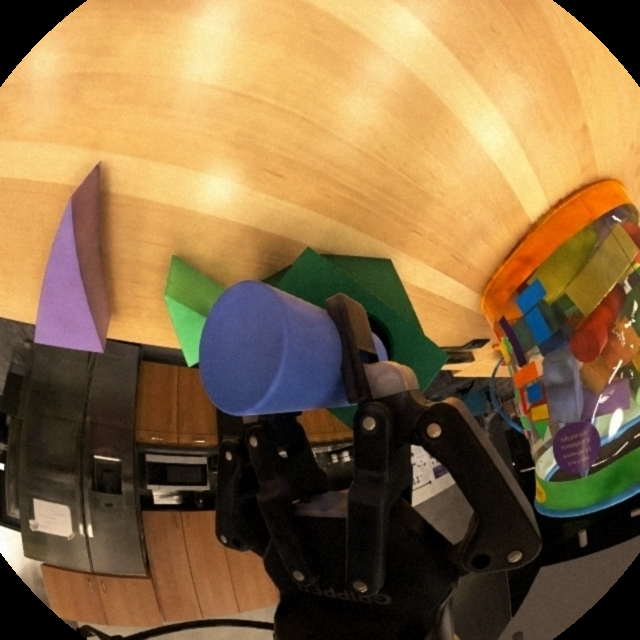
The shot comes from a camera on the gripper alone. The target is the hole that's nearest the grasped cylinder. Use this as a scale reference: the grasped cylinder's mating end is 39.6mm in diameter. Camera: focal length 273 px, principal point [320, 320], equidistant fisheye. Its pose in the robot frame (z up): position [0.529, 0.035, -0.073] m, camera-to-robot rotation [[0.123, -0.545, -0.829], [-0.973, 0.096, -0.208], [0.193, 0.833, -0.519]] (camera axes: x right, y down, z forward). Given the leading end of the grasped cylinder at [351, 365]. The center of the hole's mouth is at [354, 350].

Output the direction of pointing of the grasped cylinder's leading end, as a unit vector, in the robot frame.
[-0.73, -0.67, -0.13]
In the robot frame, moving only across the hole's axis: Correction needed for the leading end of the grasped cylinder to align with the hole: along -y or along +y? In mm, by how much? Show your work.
Move right ≈ 1.1 mm, along [0.24, -0.94, 0.24]
Move toward the bottom of the picture ≈ -7.8 mm, along [-0.42, 0.13, 0.90]
y: 1.1 × -0.94 + -7.8 × 0.13 = -2.0 mm
Answer: -y, 2.0 mm
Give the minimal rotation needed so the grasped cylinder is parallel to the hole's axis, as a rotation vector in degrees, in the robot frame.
[12, -9, -21]
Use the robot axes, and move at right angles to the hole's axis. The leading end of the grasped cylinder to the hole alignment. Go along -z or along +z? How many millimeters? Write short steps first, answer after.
Move right ≈ 1.1 mm, along [0.24, -0.94, 0.24]
Move toward the bottom of the picture ≈ -7.8 mm, along [-0.42, 0.13, 0.90]
z: 1.1 × 0.24 + -7.8 × 0.9 = -6.8 mm
Answer: -z, 6.8 mm
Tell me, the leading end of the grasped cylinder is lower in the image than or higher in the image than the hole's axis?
lower
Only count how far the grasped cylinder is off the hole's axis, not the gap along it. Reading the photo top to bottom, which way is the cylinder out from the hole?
Toward the bottom
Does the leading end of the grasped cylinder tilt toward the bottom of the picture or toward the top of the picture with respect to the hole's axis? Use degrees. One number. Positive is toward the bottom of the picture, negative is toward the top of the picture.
6
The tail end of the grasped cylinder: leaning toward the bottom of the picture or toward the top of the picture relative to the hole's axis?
up
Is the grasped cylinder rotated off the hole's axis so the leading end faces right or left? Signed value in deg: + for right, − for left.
25
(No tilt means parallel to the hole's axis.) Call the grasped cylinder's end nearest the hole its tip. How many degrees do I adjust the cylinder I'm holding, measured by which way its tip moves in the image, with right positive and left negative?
-25°
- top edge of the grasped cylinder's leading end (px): [353, 326]
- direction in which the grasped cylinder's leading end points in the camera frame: [0.54, 0.22, 0.81]
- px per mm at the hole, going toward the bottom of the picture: 1.9
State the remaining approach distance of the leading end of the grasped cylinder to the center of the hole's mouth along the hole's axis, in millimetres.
Unclear from nearly end-on: probably 0 to 14 mm. A side view would settle it.
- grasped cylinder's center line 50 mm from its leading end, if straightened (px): [349, 368]
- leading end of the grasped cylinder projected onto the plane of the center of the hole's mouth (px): [352, 364]
